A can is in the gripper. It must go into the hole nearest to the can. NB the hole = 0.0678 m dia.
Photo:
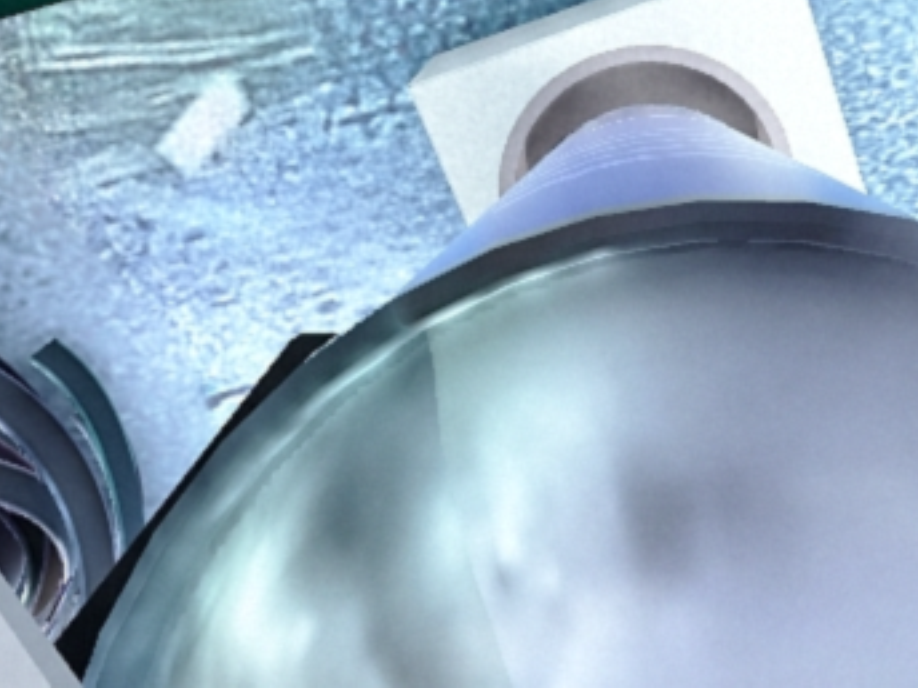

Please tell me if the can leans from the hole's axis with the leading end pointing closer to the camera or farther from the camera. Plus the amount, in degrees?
15° farther
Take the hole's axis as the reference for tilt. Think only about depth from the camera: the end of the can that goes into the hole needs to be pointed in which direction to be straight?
Toward the camera
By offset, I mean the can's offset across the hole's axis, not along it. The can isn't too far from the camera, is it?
Yes, it is.
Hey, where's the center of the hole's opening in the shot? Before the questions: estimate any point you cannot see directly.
[648, 189]
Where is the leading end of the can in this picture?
[653, 241]
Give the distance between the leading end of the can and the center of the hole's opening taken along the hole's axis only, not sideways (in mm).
12.8
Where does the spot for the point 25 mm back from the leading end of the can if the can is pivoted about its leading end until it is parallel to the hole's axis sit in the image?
[660, 294]
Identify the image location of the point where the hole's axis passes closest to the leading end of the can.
[650, 210]
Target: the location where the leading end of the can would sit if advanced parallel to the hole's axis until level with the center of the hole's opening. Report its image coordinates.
[650, 219]
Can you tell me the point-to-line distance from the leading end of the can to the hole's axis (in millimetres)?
8.3
